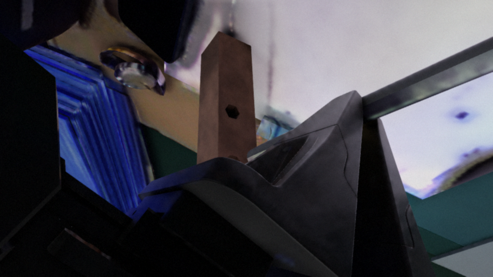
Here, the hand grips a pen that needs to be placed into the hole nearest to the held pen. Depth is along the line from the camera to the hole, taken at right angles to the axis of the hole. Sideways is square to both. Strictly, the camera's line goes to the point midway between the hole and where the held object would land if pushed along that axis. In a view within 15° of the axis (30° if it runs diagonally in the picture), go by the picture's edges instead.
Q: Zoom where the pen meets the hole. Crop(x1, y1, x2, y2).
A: crop(190, 110, 290, 210)
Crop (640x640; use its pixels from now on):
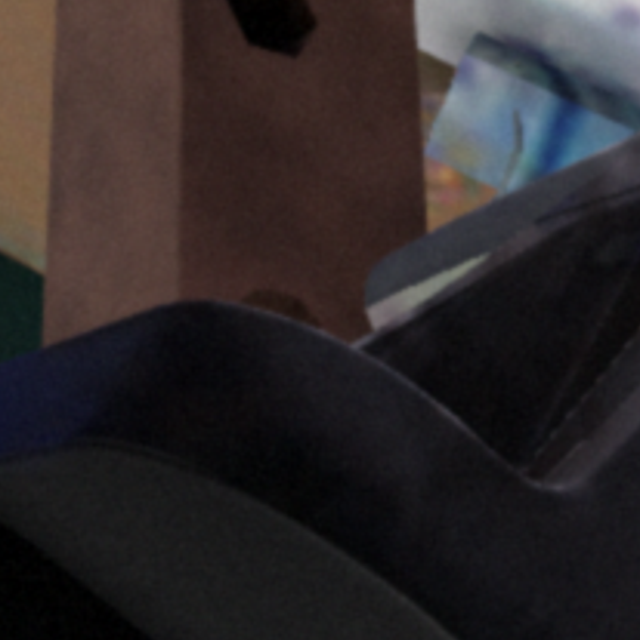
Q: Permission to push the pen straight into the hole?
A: Not yet. Tilt the pen's rear end 3 degrees toward the top of the picture, pivoting on its leading end. Move the pen 2 mm toward the top of the picture. Then slide it straight in.
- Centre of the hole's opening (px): (278, 346)
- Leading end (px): (400, 309)
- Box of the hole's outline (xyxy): [225, 289, 328, 405]
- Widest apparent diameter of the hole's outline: 121 px
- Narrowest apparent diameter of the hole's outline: 96 px
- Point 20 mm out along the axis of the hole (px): (399, 277)
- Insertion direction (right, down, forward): [-0.56, 0.37, 0.74]
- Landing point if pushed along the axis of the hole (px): (293, 367)
